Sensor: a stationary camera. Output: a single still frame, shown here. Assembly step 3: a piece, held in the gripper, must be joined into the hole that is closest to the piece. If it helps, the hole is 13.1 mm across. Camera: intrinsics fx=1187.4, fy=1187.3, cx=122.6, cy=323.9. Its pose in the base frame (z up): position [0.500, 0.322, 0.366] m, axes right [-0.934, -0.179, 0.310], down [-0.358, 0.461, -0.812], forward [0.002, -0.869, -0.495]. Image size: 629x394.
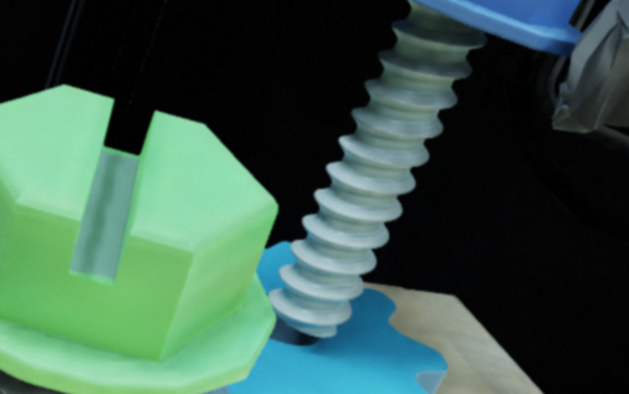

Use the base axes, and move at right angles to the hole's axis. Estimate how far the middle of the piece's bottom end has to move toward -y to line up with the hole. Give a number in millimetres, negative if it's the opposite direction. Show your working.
Move to the right ≈ -2.8 mm, along [-0.99, 0.14, 0.00]
Move further from the camera ≈ 0.9 mm, along [-0.14, -0.99, 0.00]
y: -2.8 × 0.14 + 0.9 × -0.99 = -1.3 mm
Final answer: 1.3

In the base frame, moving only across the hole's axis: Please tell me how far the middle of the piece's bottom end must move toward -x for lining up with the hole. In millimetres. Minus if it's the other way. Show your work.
Move to the right ≈ -2.8 mm, along [-0.99, 0.14, 0.00]
Move further from the camera ≈ 0.9 mm, along [-0.14, -0.99, 0.00]
x: -2.8 × -0.99 + 0.9 × -0.14 = 2.6 mm
Final answer: -2.6

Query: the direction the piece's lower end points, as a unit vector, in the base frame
[0.01, 0.07, -1.00]

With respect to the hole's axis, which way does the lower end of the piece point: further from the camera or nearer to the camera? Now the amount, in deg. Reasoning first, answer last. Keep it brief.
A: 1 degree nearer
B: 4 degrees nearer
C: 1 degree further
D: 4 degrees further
If it were straight, the piece would be seen about 64° from end-on
It's seen about 68° from end-on
Its back end leans 68 - 64 = 4° further from the camera, so its lower end points nearer to the camera
Final answer: B

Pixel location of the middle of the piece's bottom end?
[298, 318]

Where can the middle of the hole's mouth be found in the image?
[277, 317]

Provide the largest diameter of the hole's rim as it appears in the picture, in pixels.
94 px

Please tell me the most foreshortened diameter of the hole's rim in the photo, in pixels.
42 px

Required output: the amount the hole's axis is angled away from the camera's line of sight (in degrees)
64 degrees

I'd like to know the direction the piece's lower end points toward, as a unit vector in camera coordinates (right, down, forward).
[-0.33, 0.84, 0.43]

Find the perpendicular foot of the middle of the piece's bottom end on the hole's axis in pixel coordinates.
[281, 308]
